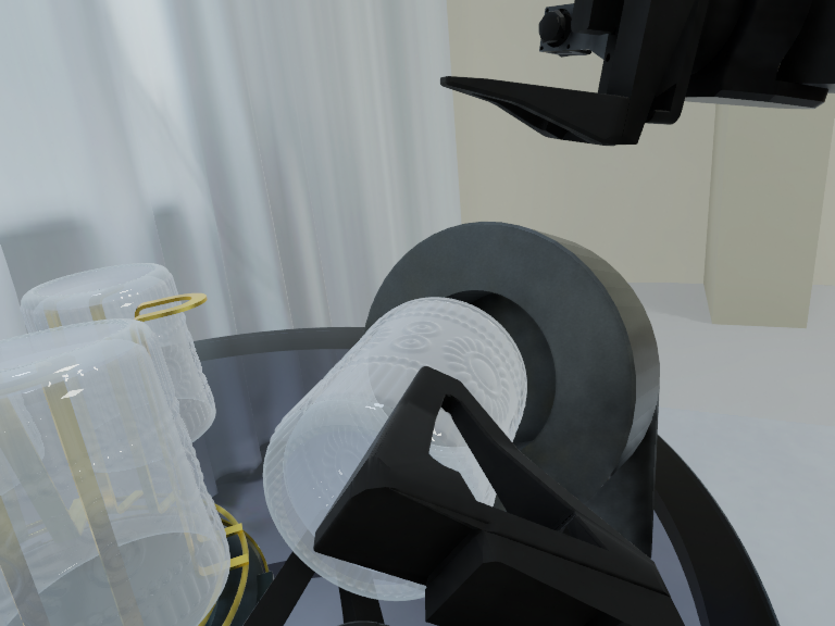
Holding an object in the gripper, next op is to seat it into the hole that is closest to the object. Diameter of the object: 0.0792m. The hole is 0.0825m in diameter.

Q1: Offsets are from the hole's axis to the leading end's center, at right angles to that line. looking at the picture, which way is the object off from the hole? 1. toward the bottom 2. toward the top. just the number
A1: 2
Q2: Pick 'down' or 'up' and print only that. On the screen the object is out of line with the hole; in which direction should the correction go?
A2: down
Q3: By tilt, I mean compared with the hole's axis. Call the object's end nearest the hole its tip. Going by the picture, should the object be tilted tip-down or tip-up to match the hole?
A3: tip-down
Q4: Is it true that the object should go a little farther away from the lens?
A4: No
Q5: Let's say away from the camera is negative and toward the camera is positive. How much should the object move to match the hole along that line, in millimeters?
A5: +5.8 mm
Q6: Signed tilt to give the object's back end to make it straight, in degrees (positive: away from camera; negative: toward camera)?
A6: +13°
